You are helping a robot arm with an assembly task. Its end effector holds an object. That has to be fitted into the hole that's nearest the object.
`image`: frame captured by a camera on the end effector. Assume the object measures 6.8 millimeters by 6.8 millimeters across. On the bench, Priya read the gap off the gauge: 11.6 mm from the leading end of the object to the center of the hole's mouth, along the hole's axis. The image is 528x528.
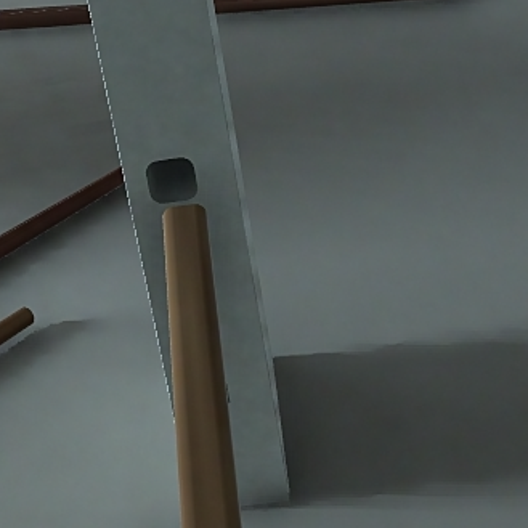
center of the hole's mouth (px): x=171, y=180
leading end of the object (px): x=185, y=220
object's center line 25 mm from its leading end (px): x=194, y=318
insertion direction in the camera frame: [0.08, -0.43, 0.90]
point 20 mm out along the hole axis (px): x=172, y=242
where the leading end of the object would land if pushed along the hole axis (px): x=184, y=186
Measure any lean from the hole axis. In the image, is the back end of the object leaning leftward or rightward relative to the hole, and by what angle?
Rightward, 2°
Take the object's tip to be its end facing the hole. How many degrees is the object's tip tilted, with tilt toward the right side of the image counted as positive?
-2°
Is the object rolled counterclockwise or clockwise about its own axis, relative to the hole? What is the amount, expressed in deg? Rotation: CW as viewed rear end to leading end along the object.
2 deg clockwise
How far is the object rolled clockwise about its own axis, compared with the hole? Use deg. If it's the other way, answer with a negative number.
2
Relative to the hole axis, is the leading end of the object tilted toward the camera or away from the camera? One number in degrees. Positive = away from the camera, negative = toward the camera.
-4
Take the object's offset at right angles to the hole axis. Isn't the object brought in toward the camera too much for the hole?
No
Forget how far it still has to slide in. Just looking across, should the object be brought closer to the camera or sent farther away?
closer
